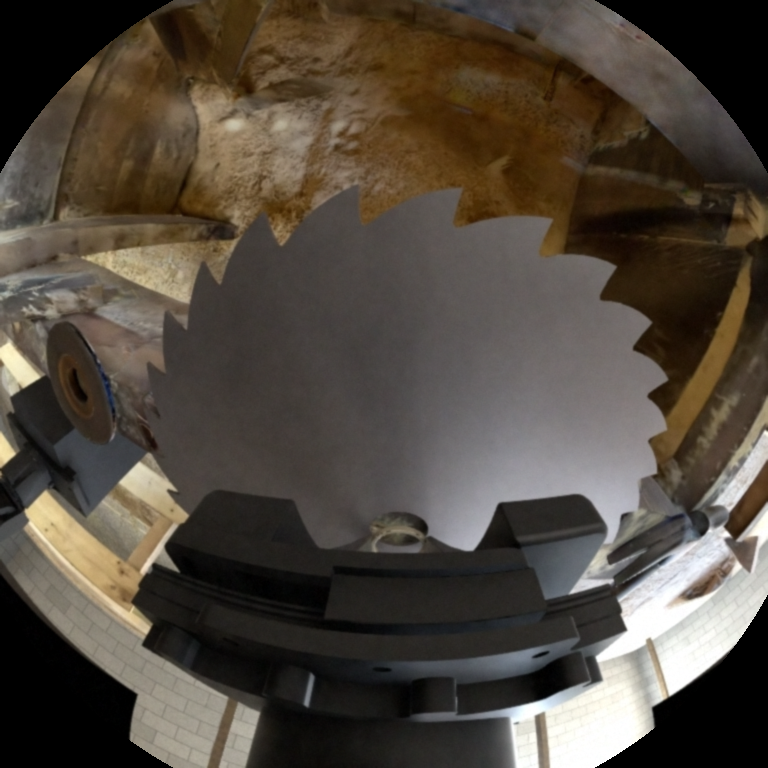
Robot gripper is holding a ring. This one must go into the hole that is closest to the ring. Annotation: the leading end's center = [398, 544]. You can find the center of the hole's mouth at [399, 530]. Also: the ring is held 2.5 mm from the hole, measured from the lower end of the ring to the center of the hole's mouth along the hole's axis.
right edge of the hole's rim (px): [428, 531]
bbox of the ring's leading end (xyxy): [370, 525, 427, 560]
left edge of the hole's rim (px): [369, 528]
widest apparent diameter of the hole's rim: 59 px
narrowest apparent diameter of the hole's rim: 34 px
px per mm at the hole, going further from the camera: 1.1
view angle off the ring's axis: 50.7 degrees
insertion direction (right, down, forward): [0.08, -0.42, 0.90]
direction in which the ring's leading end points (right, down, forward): [0.06, -0.35, 0.94]
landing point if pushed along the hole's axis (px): [399, 540]
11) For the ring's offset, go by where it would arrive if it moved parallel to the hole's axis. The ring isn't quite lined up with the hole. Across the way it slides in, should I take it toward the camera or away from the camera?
toward
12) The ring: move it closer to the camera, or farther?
Closer
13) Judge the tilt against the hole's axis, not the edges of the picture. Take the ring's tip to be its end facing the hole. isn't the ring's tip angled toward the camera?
no
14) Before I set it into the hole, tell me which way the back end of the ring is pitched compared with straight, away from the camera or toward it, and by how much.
Toward the camera by 4.5°
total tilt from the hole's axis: 4.7 degrees
